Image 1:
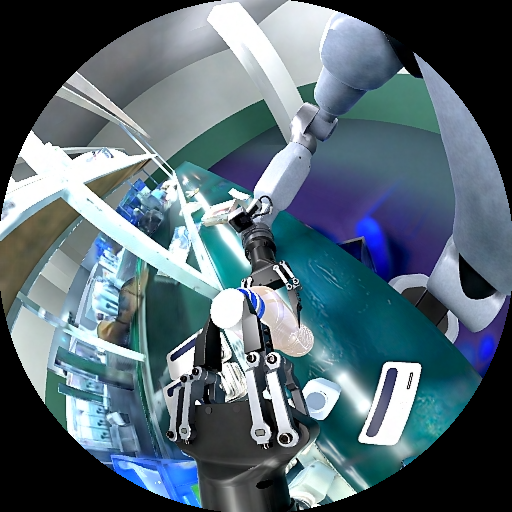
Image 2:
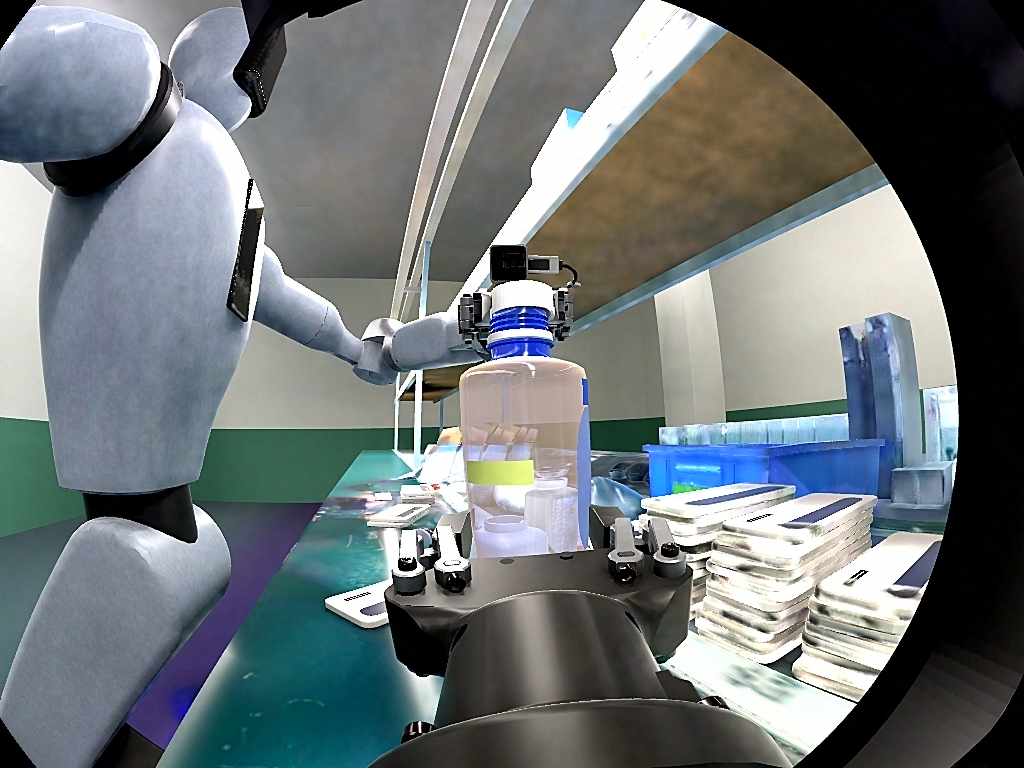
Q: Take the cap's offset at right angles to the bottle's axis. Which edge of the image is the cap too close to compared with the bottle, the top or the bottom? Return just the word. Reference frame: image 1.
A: bottom
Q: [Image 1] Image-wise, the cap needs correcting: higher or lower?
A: Higher
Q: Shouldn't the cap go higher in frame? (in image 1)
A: Yes
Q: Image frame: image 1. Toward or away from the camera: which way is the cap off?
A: Toward the camera
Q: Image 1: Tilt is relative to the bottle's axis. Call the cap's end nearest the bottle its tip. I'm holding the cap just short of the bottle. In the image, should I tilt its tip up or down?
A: Down
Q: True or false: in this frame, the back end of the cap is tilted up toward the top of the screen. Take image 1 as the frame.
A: False
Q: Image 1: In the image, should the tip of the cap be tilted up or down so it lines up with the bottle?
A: down
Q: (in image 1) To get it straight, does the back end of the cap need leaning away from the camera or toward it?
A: Away from the camera
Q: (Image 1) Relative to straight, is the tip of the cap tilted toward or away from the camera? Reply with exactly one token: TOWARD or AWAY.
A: AWAY
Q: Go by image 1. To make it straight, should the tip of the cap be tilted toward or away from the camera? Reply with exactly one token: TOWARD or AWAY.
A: TOWARD
